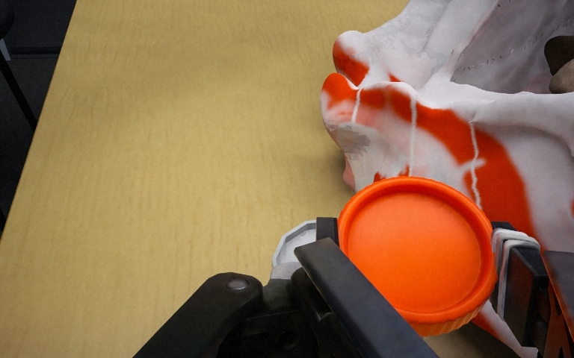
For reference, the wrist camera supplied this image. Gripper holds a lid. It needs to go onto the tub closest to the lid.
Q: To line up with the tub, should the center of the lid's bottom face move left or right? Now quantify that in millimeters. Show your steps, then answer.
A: Leading end at [410, 257], tub at [333, 264]
Gap along the axis ≈ 23.2 mm
Pushed straight on, it lands at [395, 296]
Its miss has a component of 68.1 px right
Scale that way ≈ 2.83 px/mm
Offset = 68.1 / 2.83 = 24.1 mm
So: Left, 24.1 mm
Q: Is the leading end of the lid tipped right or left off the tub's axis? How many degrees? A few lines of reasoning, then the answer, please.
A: Leading end at [410, 257]
10 mm back along its center line: [416, 242]
If it were straight, that would be at [418, 237]
The difference has a component of 0.7 px left
At about 3.37 px/mm, that's 0.7 / 3.37 = 0.2 mm
Its rear end leans asin(0.2 / 10) = 1° that way, so its leading end points right
So: Right, 1 deg
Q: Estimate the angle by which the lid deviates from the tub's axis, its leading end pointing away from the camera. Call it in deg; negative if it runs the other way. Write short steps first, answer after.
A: If it were straight, the lid would be seen about 40° from end-on
It's seen about 28° from end-on
Its rear end leans 40 - 28 = 12° closer to the camera, so its leading end points farther from the camera
So: 12
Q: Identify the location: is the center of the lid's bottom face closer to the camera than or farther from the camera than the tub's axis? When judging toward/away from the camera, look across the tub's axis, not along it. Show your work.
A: Leading end at [410, 257], tub at [333, 264]
Gap along the axis ≈ 23.2 mm
Pushed straight on, it lands at [395, 296]
Its miss has a component of 11.1 px closer to the camera
Scale that way ≈ 2.27 px/mm
Offset = 11.1 / 2.27 = 4.9 mm
So: Closer
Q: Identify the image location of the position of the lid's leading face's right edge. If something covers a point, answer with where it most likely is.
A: [493, 281]
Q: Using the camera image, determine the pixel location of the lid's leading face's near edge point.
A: [392, 332]
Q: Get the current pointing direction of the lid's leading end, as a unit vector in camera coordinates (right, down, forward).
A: [0.03, 0.56, 0.83]
